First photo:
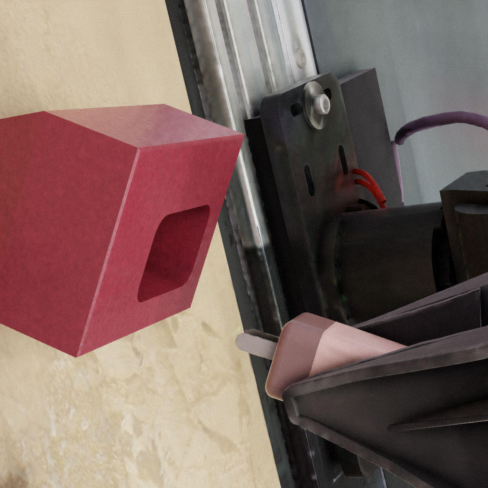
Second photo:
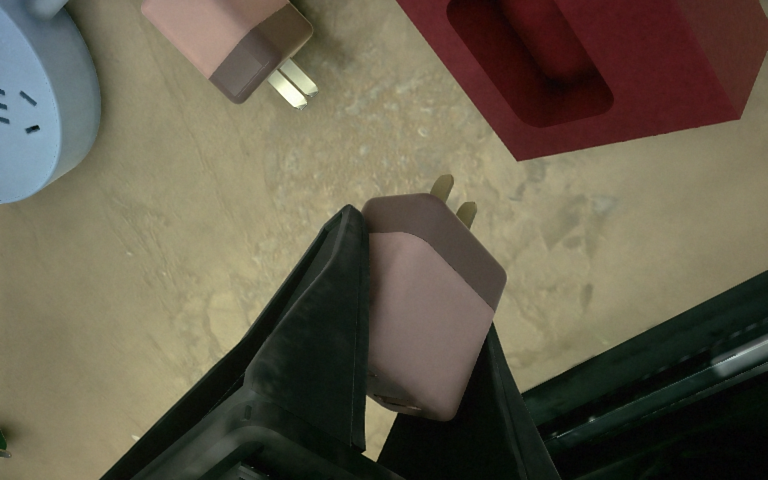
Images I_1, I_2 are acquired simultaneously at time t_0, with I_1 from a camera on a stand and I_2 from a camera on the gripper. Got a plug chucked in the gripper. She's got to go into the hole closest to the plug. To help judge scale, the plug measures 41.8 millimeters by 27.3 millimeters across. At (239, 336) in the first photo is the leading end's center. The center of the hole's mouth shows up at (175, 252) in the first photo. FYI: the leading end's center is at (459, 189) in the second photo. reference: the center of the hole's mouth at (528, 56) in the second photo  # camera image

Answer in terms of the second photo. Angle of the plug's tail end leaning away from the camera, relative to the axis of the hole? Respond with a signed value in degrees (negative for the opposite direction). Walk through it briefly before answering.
If it were straight, the plug would be seen about 57° from end-on
It's seen about 59° from end-on
Its tail end leans 59 - 57 = 2° farther from the camera, so its leading end points closer to the camera
Answer: 2
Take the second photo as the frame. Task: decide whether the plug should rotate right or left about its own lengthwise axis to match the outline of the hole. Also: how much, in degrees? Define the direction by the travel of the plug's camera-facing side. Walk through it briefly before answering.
Across its leading end, its midline runs from (445, 174) to (471, 204)
Matched to the hole, that would run from (443, 174) to (474, 204)
So it's rolled about 7° right
Answer: Left, 7°
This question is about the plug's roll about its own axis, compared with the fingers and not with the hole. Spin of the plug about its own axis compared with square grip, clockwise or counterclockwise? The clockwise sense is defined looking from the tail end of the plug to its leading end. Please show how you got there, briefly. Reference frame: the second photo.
Across its leading end, its midline runs from (445, 174) to (471, 204)
Square in the fingers, that would run from (442, 174) to (475, 203)
So it's rolled about 12° clockwise
Answer: Clockwise
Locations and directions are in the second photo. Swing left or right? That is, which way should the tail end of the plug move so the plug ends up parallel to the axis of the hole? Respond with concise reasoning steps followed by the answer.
Leading end at (459, 189)
50 mm back along its center line: (393, 344)
If it were straight, that would be at (371, 330)
The difference has a component of 26.4 px right
At about 3.93 px/mm, that's 26.4 / 3.93 = 6.7 mm
Its tail end leans asin(6.7 / 50) = 8° that way, so its leading end points left
Answer: Left
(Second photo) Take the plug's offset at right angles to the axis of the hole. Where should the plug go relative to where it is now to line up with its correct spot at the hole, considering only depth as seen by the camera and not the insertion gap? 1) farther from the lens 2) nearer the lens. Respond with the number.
2
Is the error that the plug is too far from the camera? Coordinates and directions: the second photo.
Yes
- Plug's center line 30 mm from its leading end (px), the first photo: (319, 363)
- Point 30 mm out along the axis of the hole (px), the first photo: (252, 284)
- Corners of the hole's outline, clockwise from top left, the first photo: (160, 216), (213, 202), (188, 283), (133, 305)
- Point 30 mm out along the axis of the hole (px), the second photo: (479, 135)
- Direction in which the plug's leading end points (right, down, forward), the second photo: [0.38, -0.82, 0.42]
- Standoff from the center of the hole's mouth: 25.8 mm
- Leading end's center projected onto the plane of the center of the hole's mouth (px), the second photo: (497, 128)
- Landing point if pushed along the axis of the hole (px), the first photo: (176, 309)
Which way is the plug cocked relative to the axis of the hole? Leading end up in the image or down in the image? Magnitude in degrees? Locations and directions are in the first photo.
Down, 5°
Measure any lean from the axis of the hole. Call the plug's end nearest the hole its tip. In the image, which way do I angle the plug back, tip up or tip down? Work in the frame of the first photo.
Tip up
